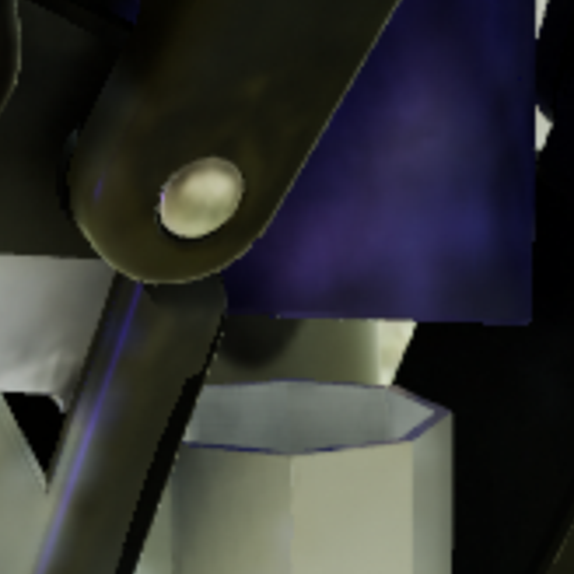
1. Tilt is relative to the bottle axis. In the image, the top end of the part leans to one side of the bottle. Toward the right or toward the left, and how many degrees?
Toward the right, 3°
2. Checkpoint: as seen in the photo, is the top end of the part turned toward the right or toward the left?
right
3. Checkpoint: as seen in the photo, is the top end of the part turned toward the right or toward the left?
right
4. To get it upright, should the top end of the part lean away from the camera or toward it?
toward
